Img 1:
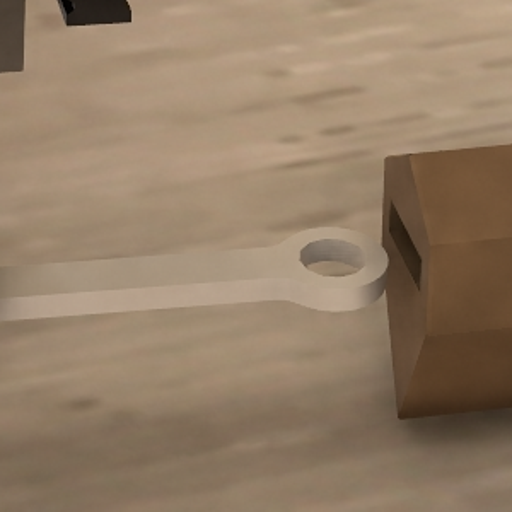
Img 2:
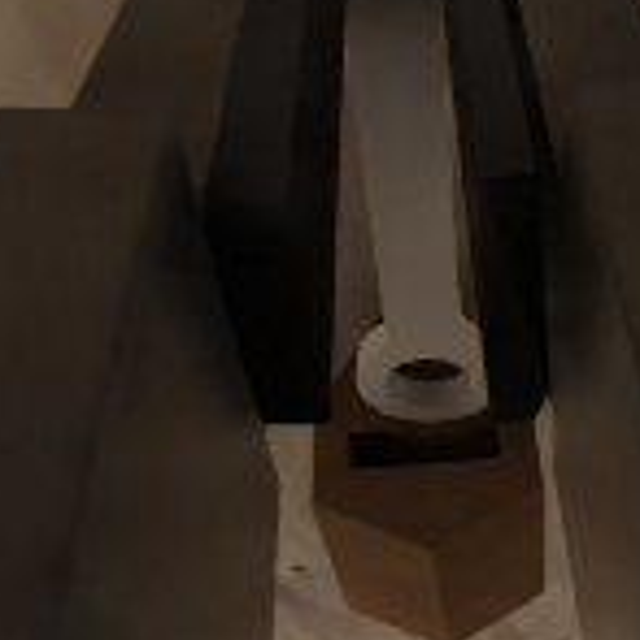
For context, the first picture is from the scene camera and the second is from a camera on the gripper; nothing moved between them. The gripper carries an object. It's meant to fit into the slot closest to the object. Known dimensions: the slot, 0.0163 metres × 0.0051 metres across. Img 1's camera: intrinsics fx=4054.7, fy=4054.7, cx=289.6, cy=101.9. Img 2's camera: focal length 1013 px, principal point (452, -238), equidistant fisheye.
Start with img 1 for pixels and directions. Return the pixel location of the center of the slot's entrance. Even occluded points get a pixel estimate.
(405, 245)

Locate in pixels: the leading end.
(386, 264)

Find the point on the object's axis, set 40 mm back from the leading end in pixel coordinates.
(91, 287)

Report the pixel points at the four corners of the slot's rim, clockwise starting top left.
(390, 198), (421, 259), (419, 292), (389, 231)

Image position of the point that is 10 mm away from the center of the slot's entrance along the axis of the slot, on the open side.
(332, 252)

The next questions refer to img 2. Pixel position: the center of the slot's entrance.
(423, 446)

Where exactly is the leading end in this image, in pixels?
(433, 409)

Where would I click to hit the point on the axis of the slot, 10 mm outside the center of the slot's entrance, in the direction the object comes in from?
(415, 395)

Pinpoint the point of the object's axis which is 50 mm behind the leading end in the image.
(394, 49)

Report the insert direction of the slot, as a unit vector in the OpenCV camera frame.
[0.07, 0.95, 0.30]

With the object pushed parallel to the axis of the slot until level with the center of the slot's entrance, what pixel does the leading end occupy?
(434, 419)

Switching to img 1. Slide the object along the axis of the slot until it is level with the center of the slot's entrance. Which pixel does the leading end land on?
(401, 263)

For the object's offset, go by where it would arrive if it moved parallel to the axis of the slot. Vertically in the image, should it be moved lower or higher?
Higher

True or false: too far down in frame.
True

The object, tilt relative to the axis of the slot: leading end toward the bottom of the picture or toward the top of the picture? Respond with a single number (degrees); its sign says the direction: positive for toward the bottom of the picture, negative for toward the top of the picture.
1

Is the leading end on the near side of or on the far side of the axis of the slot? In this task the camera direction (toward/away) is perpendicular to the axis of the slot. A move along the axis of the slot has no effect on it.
Far side

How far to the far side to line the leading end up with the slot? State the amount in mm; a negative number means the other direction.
-3.1
